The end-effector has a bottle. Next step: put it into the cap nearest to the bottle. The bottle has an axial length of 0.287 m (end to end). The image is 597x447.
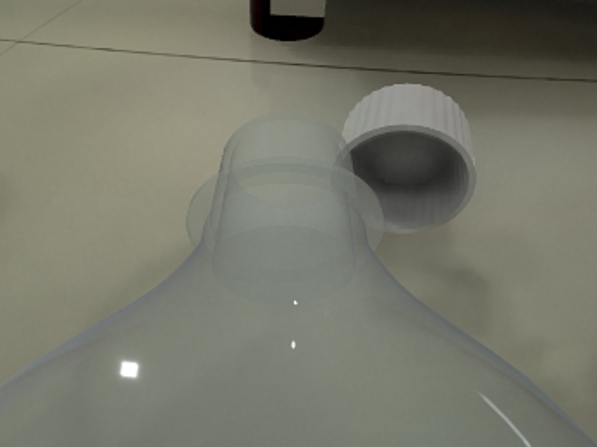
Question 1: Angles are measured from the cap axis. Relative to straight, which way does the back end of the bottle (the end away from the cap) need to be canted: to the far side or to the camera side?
Far side

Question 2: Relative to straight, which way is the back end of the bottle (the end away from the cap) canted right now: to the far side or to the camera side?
Camera side

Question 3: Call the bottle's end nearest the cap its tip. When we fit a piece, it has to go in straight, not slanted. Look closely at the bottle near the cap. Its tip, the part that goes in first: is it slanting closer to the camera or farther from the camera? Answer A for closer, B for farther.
B

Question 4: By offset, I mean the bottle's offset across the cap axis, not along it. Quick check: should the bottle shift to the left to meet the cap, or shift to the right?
It should shift to the right.

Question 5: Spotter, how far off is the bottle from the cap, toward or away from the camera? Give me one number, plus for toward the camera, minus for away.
+2.8 mm

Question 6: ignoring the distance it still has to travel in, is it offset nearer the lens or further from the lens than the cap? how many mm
nearer the lens, 2.8 mm

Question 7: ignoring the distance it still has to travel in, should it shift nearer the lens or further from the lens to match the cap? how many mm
further from the lens, 2.8 mm

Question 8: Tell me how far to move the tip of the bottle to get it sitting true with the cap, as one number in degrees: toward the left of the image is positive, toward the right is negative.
-15°

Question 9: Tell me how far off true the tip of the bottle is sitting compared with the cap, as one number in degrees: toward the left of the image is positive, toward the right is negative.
15°

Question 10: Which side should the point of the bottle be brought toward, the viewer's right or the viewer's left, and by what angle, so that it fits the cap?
The viewer's right, 15°
